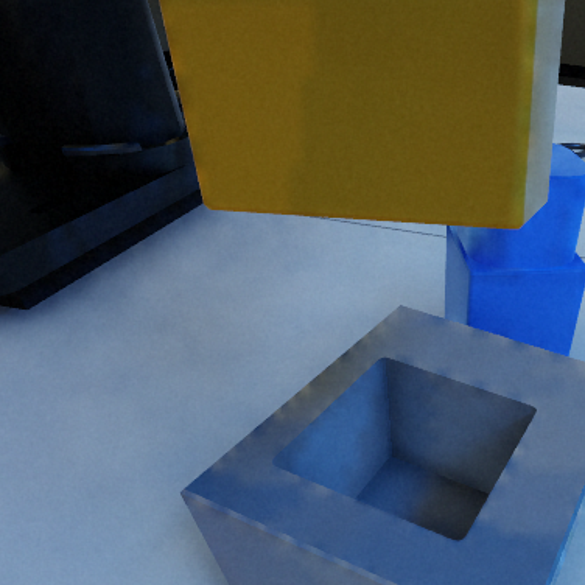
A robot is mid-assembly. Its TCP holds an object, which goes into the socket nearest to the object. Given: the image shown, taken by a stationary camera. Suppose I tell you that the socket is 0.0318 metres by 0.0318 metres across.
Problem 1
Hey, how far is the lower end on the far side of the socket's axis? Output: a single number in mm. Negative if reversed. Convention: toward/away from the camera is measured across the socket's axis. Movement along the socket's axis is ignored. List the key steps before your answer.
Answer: Lower end at [406, 206], socket at [415, 433]
Gap along the axis ≈ 34.9 mm
Pushed straight in, it lands at [413, 425]
Its miss has a component of 7.8 px further from the camera
Scale that way ≈ 4.16 px/mm
Offset = 7.8 / 4.16 = 1.9 mm
So: 1.9

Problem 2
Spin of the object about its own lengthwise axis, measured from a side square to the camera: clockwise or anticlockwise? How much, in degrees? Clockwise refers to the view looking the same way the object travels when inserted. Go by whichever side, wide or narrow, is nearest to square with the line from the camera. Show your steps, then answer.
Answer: Across its lower end, its midline runs from [283, 198] to [538, 214]
Square to the camera, that would run from [267, 201] to [535, 210]
So it's rolled about 18° clockwise
So: Clockwise, 18 degrees

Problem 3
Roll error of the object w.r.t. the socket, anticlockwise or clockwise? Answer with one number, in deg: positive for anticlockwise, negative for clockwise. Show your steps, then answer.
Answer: Across its lower end, its midline runs from [283, 198] to [538, 214]
Matched to the socket, that would run from [300, 197] to [532, 216]
So it's rolled about 12° anticlockwise
So: 12

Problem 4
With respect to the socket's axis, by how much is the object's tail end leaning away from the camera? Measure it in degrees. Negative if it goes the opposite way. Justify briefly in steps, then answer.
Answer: If it were straight, the object would be seen about 70° from end-on
It's seen about 85° from end-on
Its tail end leans 85 - 70 = 15° further from the camera, so its lower end points nearer to the camera
So: 15

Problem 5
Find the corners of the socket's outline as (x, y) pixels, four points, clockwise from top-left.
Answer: [267, 463], [382, 355], [538, 408], [461, 543]

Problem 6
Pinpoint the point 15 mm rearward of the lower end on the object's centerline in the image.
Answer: [400, 44]

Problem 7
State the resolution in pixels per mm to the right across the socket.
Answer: 6.2

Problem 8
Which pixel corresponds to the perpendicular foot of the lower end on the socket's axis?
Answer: [409, 212]
